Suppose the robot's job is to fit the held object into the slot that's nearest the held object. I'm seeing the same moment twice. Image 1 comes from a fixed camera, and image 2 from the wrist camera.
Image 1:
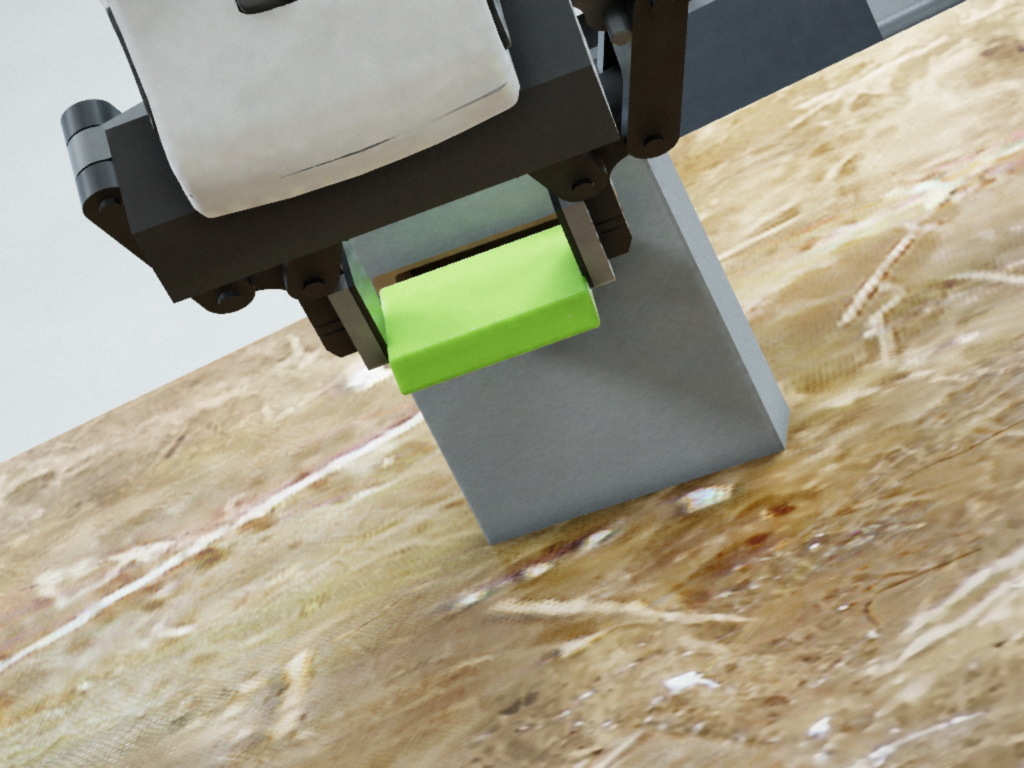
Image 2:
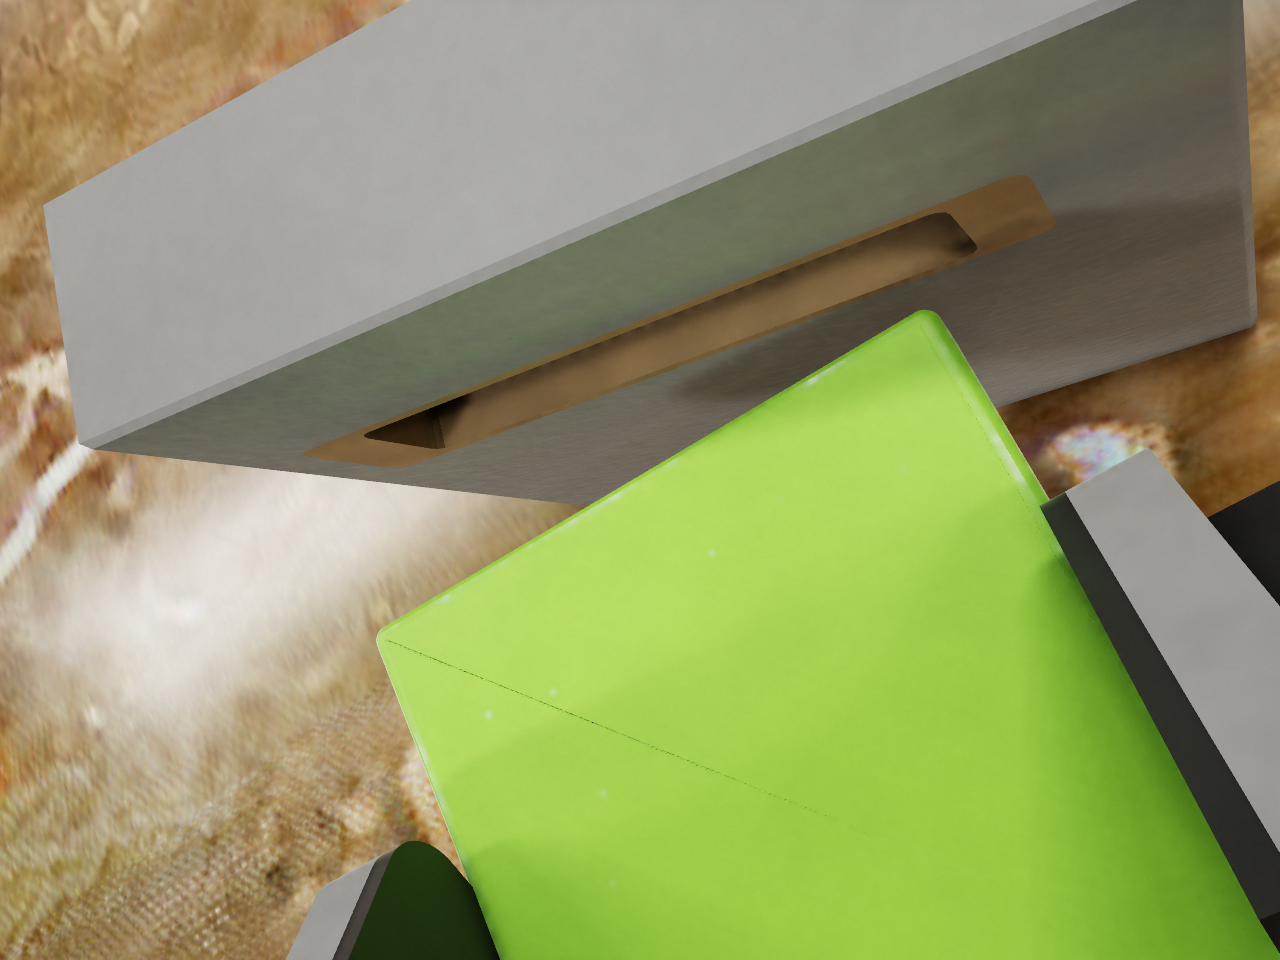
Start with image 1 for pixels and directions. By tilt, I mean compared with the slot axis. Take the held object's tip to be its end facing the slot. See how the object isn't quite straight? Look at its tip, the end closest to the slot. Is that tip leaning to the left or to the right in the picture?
Left

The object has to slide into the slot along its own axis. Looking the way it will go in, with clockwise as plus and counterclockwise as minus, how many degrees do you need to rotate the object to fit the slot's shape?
-5°

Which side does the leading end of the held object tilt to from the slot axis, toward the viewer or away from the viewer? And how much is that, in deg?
11 deg away

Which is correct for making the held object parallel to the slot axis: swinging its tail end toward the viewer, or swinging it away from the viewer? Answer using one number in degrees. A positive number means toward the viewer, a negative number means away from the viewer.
-11

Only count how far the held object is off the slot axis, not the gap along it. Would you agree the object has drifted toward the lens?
Yes
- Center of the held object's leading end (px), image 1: (480, 272)
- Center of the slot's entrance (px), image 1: (498, 263)
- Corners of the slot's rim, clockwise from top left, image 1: (393, 275), (583, 208), (604, 250), (414, 316)
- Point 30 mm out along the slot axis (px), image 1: (481, 322)
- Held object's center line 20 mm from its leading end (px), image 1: (485, 301)
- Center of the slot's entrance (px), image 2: (653, 348)
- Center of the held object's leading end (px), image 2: (652, 487)
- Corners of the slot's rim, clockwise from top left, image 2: (356, 436), (945, 208), (981, 250), (441, 450)
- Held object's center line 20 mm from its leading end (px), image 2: (768, 734)
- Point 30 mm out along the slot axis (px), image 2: (745, 723)
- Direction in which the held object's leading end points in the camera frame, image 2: [-0.40, -0.86, 0.32]
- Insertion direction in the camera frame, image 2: [-0.23, -0.96, 0.19]
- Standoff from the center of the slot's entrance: 11.6 mm
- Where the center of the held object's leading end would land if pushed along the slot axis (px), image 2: (618, 343)
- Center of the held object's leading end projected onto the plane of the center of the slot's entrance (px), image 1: (486, 249)
